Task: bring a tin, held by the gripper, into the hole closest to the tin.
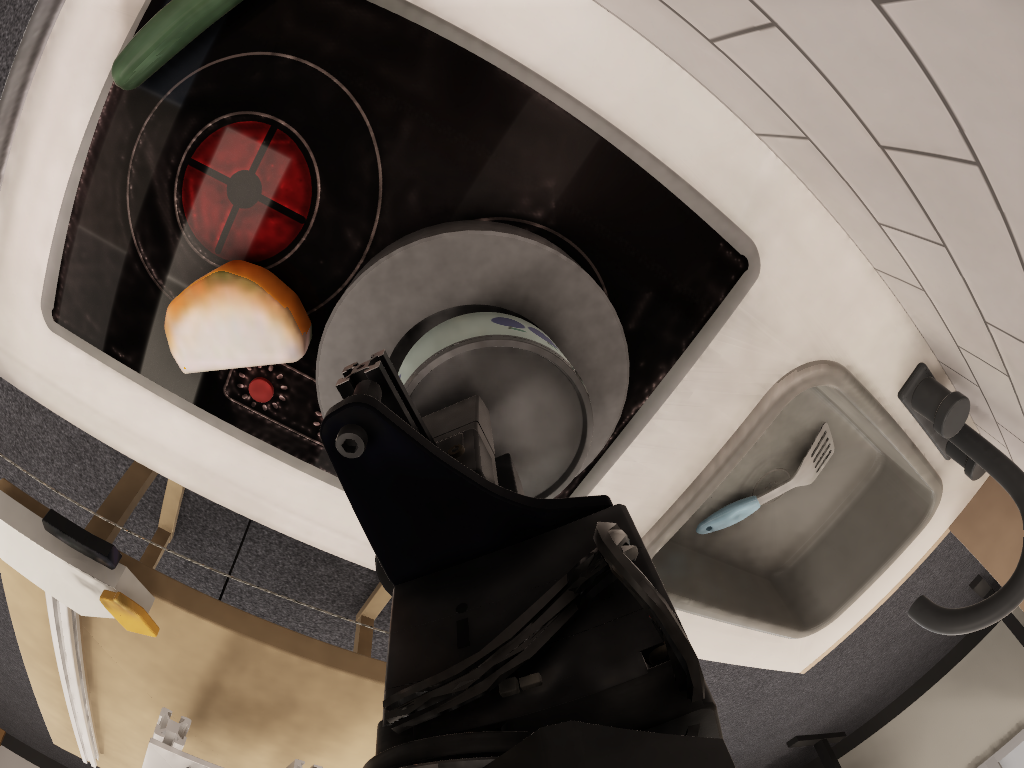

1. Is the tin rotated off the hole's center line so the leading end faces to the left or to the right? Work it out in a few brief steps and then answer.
Leading end at [483, 398]
30 mm back along its center line: [495, 438]
If it were straight, that would be at [490, 445]
The difference has a component of 5.3 px to the right
At about 3.26 px/mm, that's 5.3 / 3.26 = 1.6 mm
Its back end leans asin(1.6 / 30) = 3° that way, so its leading end points to the left
Answer: left
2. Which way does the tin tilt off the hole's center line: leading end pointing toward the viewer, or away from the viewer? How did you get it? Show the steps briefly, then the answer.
If it were straight, the tin would be seen about 28° from end-on
It's seen about 24° from end-on
Its back end leans 28 - 24 = 4° toward the viewer, so its leading end points away from the viewer
Answer: away
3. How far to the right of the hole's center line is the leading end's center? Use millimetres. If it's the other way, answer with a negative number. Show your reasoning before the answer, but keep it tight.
Leading end at [483, 398], hole at [474, 392]
Gap along the axis ≈ 4.9 mm
Pushed straight in, it lands at [482, 392]
Its miss has a component of 8.1 px to the right
Scale that way ≈ 2.73 px/mm
Offset = 8.1 / 2.73 = 3.0 mm
Answer: 3.0
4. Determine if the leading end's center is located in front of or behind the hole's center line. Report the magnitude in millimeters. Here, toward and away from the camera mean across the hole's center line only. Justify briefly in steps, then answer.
Leading end at [483, 398], hole at [474, 392]
Gap along the axis ≈ 4.9 mm
Pushed straight in, it lands at [482, 392]
Its miss has a component of 1.4 px away from the viewer
Scale that way ≈ 2.42 px/mm
Offset = 1.4 / 2.42 = 0.6 mm
Answer: 0.6 mm behind
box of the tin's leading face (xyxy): [394, 312, 570, 475]
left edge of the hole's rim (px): [384, 403]
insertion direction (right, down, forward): [-0.12, -0.45, 0.89]
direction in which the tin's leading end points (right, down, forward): [-0.16, -0.37, 0.91]
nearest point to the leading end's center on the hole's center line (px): [475, 398]
